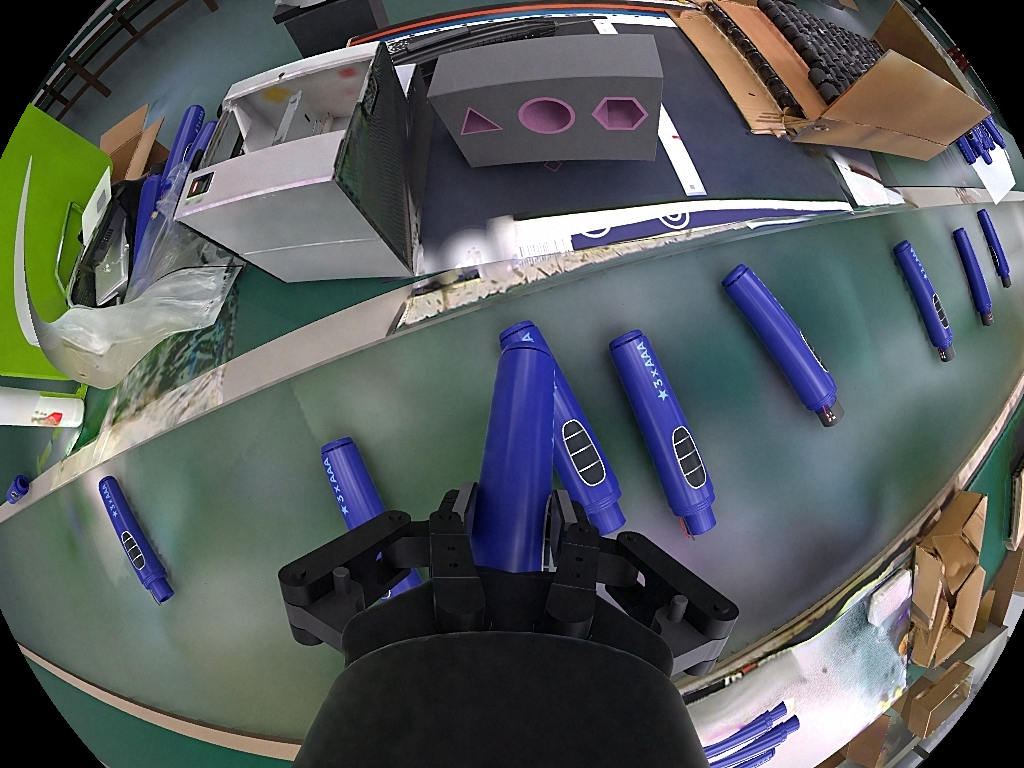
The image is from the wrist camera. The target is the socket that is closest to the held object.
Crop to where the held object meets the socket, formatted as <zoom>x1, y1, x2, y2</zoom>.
<zoom>160, 0, 790, 630</zoom>
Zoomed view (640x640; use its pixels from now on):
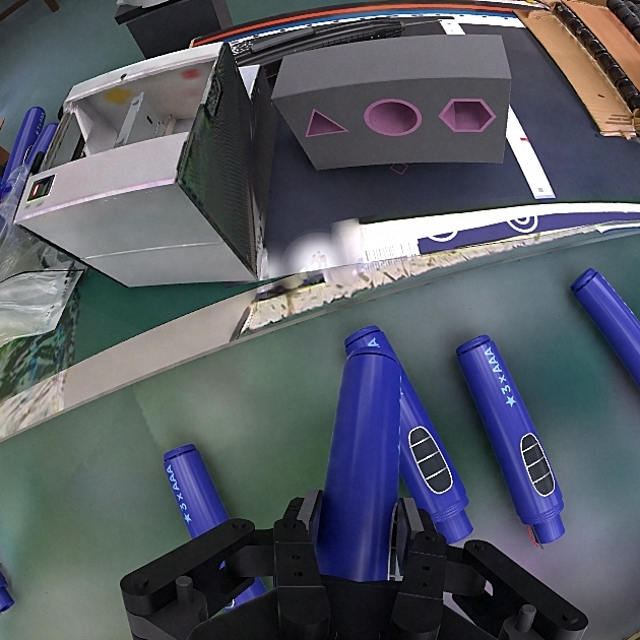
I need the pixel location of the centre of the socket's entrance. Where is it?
(392, 118)
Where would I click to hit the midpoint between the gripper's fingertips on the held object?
(358, 517)
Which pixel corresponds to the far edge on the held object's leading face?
(372, 370)
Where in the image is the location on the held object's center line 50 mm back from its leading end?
(365, 442)
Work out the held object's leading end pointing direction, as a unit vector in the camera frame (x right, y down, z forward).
[0.09, -0.89, 0.45]
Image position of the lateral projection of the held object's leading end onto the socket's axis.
(378, 358)
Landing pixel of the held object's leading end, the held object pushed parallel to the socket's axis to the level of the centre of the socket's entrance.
(388, 118)
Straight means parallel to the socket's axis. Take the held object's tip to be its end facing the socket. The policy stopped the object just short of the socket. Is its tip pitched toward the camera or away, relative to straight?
Its tip is pitched away from the camera.
